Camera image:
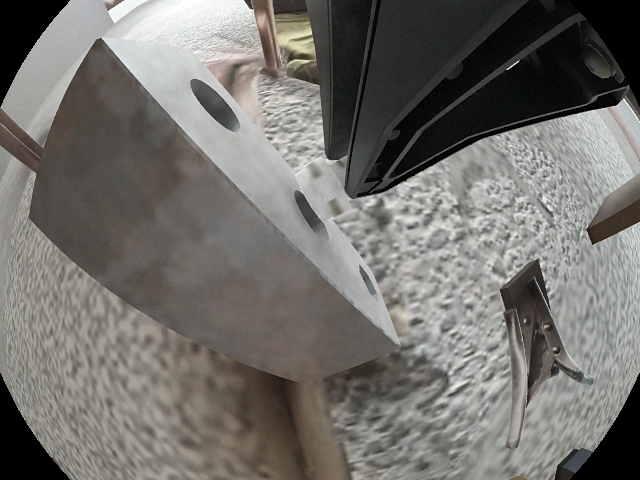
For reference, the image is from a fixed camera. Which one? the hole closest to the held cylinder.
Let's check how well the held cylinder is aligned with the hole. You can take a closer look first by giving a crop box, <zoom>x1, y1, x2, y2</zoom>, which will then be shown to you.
<zoom>250, 150, 410, 310</zoom>
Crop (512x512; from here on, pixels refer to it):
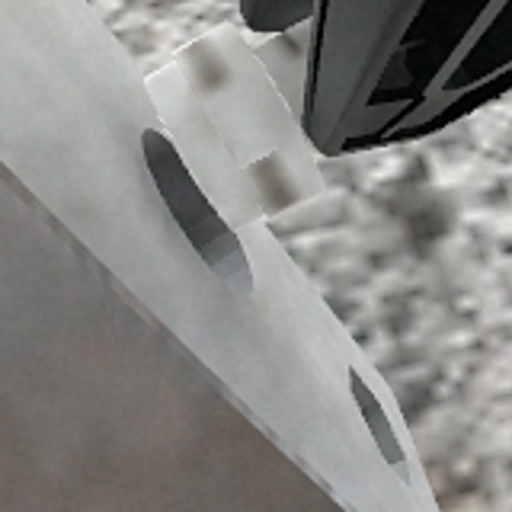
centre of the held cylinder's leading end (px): (185, 157)
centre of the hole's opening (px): (200, 211)
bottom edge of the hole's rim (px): (252, 293)
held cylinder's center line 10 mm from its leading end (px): (276, 105)
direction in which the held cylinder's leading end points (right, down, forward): [-0.86, 0.49, 0.11]
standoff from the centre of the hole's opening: 2.8 mm
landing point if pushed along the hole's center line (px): (161, 173)
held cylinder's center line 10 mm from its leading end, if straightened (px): (274, 101)
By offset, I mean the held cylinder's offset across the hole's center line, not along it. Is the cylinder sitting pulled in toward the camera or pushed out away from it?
Pulled in toward the camera, 5.2 mm.
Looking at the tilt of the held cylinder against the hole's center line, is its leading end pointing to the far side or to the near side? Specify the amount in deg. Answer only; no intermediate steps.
near side, 8°
